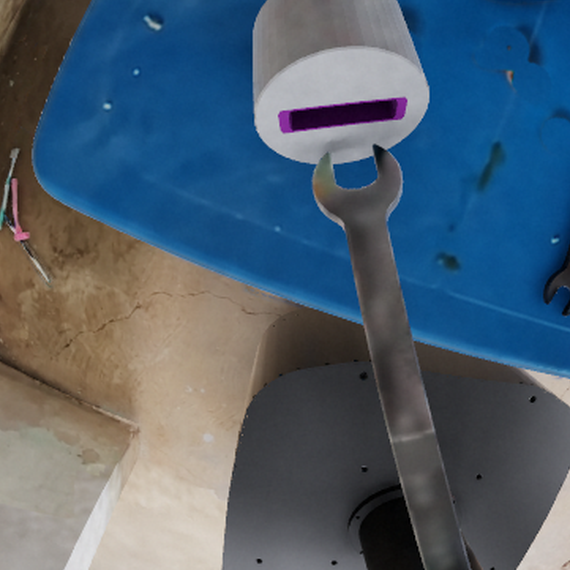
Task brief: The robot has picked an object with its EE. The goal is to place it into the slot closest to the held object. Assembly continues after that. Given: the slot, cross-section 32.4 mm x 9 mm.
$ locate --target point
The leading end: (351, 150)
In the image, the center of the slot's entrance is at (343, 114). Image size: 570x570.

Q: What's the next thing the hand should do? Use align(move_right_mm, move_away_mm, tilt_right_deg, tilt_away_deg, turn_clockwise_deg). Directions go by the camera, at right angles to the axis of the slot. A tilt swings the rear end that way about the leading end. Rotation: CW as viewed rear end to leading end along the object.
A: align(-0.3, -16.6, 1, -1, 6)
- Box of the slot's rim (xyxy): [287, 99, 398, 131]
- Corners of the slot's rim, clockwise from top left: (287, 111), (398, 99), (395, 118), (290, 131)
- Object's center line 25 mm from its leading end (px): (364, 219)
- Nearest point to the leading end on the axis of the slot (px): (344, 119)
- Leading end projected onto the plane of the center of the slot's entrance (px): (350, 146)
